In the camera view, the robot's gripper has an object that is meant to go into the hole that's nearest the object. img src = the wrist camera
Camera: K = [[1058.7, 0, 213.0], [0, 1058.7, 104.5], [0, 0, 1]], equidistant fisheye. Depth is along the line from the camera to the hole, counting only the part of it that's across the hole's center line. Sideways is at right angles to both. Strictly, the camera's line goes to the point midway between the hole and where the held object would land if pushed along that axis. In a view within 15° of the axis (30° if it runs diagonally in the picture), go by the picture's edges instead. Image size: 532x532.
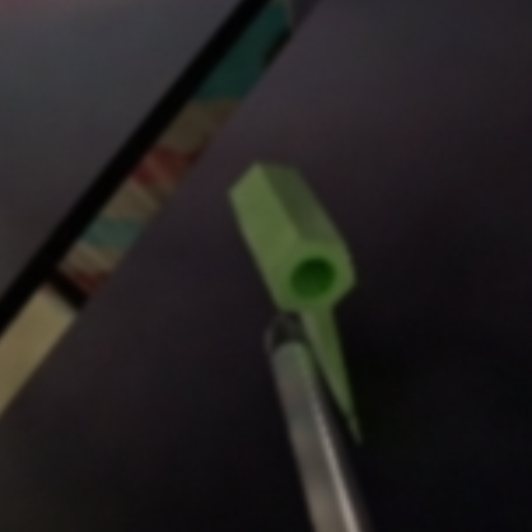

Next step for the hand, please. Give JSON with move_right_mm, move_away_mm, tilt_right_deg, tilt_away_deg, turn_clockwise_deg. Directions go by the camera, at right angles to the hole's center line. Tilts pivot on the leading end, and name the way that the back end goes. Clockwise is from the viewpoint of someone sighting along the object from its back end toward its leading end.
{"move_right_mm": 7.7, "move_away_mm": -3.2, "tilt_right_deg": 3, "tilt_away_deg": 13, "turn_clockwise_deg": 0}
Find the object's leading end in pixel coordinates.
[279, 320]
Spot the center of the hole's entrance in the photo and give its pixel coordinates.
[313, 278]
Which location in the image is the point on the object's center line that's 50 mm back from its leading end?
[327, 478]
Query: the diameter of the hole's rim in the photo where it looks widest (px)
47 px
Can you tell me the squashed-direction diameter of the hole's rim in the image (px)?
38 px
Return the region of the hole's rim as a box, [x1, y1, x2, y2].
[290, 257, 335, 298]
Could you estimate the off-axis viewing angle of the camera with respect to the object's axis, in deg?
22°
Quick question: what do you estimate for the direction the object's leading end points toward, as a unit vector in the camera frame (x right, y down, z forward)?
[-0.05, -0.17, 0.98]
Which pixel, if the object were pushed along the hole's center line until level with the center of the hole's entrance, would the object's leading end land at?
[277, 315]
